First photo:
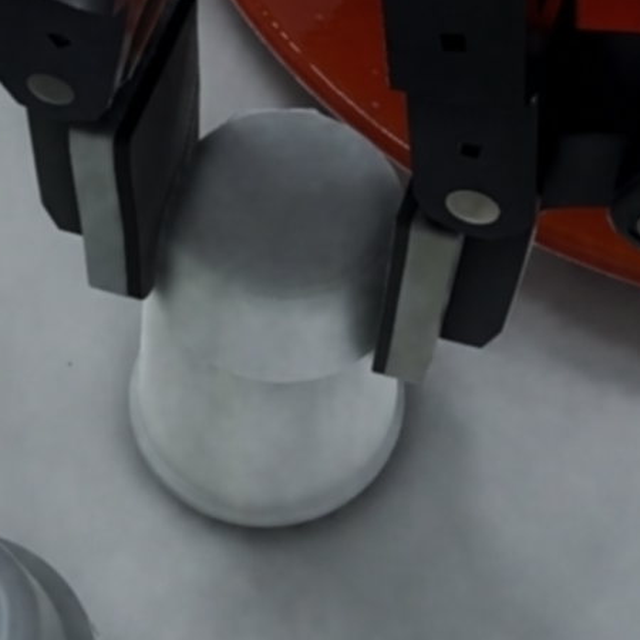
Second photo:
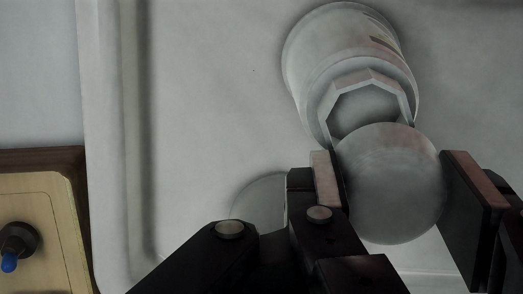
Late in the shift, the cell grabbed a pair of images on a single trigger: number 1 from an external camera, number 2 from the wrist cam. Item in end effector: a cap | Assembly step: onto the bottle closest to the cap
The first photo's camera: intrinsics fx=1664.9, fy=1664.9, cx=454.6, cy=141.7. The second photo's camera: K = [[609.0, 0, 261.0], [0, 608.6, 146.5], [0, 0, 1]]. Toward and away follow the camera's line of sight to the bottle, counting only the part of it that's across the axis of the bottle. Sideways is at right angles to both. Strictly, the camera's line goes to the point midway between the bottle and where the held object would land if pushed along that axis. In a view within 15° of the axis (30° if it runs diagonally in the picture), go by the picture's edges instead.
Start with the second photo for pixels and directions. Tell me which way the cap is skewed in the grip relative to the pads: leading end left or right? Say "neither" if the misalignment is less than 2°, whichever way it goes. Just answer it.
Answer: neither
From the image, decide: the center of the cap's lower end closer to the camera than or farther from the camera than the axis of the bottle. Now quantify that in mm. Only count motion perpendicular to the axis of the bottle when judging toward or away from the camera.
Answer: Farther, 14.4 mm
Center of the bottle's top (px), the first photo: (280, 185)
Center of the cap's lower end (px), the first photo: (282, 265)
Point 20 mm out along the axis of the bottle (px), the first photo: (285, 99)
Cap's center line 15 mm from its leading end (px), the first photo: (286, 201)
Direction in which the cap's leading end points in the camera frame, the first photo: [-0.12, 0.56, 0.82]
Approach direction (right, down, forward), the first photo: [-0.12, 0.55, 0.83]
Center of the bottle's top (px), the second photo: (366, 124)
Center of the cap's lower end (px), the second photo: (382, 176)
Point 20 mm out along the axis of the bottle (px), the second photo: (379, 153)
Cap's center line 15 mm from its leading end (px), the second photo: (392, 201)
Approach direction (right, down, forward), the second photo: [0.01, -0.39, 0.92]
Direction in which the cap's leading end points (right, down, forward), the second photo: [0.01, -0.38, 0.92]
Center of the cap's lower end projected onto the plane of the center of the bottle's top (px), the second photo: (379, 169)
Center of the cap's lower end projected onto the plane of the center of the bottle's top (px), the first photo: (281, 282)
